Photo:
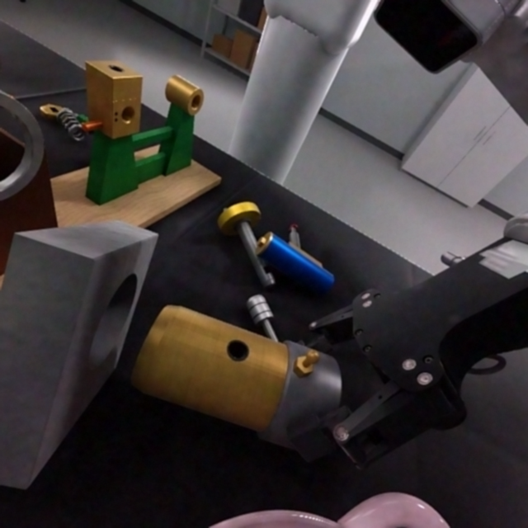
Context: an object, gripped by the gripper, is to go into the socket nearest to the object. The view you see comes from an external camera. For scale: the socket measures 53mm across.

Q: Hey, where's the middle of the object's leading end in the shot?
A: [151, 343]
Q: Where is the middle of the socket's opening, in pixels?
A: [115, 319]
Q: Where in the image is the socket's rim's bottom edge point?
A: [93, 369]
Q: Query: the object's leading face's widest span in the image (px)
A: 88 px
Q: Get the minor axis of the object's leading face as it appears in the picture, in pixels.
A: 13 px
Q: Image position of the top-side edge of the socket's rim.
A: [136, 274]
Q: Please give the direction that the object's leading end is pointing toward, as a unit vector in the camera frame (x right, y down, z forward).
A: [-0.93, -0.36, -0.09]
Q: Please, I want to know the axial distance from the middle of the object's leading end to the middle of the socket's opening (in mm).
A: 21.2 mm
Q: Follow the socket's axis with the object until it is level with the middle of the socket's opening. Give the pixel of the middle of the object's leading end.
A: [114, 332]
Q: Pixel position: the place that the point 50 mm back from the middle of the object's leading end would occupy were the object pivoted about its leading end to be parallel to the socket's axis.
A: [233, 367]
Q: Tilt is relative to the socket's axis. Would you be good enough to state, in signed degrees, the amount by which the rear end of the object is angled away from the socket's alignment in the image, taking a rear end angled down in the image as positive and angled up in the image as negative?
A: +3°
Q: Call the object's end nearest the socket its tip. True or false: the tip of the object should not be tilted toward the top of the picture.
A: True
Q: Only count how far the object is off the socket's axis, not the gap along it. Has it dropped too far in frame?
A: Yes
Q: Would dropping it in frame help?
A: No
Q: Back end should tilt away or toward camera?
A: away
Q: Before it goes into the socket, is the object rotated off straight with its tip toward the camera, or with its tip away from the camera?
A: It's rotated with its tip away from the camera.
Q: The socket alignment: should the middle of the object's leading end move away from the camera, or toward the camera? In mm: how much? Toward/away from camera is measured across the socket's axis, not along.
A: Hard to tell from this view: probably between 14.0 mm toward and 4.0 mm toward. I'd look again from closer, or from another side.
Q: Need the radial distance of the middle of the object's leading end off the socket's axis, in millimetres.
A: 10.7 mm
